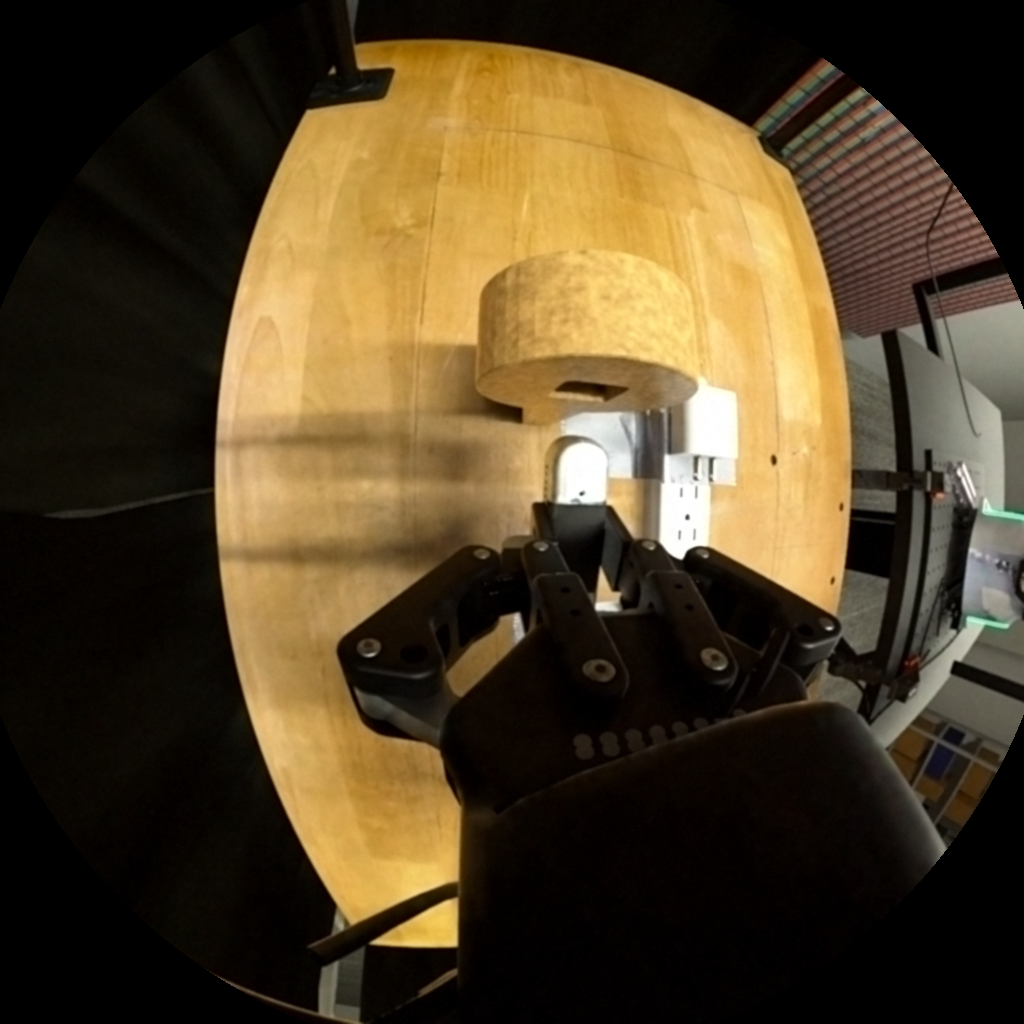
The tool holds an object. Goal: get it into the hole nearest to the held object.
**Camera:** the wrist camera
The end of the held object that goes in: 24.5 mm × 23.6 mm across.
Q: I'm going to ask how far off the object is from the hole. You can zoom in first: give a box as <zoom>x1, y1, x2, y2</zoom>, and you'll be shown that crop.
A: <zoom>400, 310, 740, 650</zoom>
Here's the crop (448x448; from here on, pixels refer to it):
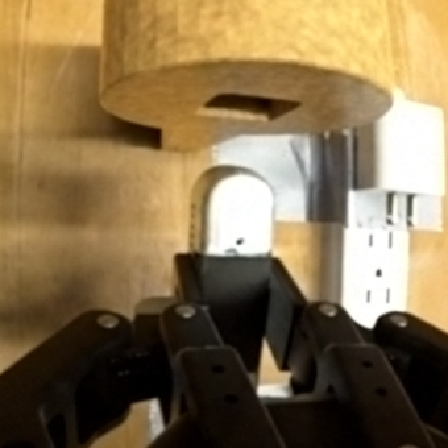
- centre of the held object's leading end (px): [233, 165]
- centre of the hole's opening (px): [247, 108]
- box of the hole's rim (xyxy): [192, 92, 308, 121]
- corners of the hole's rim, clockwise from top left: [192, 114], [218, 92], [308, 102], [270, 121]
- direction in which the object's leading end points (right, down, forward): [0.03, -0.97, -0.23]
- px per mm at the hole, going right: 3.2
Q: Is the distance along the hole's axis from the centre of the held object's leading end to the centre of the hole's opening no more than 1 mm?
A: no
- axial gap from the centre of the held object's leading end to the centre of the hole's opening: 18.3 mm
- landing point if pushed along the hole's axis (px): [233, 108]
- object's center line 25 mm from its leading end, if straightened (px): [232, 245]
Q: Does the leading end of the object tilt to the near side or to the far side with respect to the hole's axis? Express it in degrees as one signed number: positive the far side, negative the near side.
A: -8.8
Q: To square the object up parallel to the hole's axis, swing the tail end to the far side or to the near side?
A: near side
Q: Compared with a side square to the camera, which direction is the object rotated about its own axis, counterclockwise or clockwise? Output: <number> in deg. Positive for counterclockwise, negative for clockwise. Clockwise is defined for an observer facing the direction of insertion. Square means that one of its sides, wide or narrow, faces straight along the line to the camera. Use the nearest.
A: -12.0
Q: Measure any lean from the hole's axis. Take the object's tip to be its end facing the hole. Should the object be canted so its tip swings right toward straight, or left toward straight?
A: Left
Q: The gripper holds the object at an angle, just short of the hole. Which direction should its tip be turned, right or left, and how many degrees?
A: Left, 2.3 degrees
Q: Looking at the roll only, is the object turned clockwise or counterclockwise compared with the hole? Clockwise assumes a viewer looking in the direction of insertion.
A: counterclockwise
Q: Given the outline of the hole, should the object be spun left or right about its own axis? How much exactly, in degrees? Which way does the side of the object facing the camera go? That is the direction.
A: 6.9 degrees right
